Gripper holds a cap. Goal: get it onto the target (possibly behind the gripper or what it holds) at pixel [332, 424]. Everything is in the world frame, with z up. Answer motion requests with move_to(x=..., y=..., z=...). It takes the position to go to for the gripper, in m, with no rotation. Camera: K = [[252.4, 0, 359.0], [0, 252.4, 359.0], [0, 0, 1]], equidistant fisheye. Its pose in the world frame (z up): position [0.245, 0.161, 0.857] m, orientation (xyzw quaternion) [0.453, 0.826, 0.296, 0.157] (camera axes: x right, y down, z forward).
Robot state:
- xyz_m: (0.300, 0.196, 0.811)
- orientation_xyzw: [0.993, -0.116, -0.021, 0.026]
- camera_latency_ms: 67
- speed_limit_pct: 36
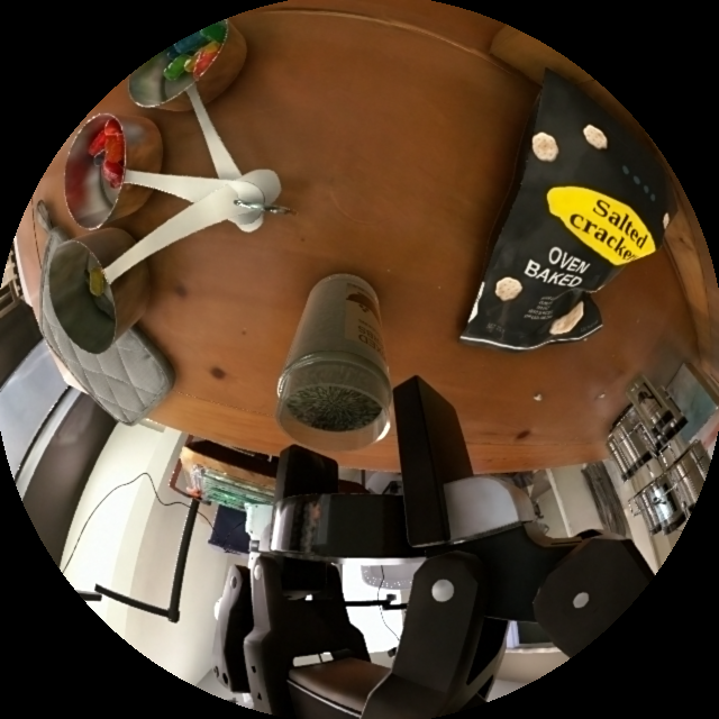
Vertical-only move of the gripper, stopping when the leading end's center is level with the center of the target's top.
move_to(x=0.300, y=0.196, z=0.777)

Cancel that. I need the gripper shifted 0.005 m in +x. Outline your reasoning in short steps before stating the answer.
Now at (0.300, 0.196, 0.811)
Move by (0.005, 0.000, 0.000)
x: 0.300 + 0.005 = 0.305
y: 0.196 + 0.000 = 0.196
z: 0.811 + 0.000 = 0.811
So: move_to(x=0.305, y=0.196, z=0.811)
